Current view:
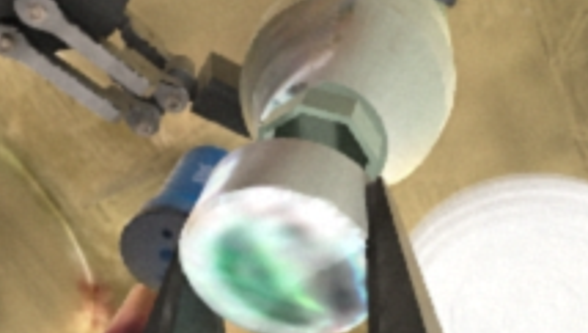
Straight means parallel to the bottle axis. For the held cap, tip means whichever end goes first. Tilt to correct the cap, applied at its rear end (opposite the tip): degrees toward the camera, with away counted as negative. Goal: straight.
9°
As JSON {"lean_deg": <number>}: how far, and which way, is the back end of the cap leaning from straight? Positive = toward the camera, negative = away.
{"lean_deg": -9}
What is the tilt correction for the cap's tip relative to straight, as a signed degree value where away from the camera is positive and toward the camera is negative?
+9°
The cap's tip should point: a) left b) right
b
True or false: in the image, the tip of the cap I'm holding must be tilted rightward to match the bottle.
True
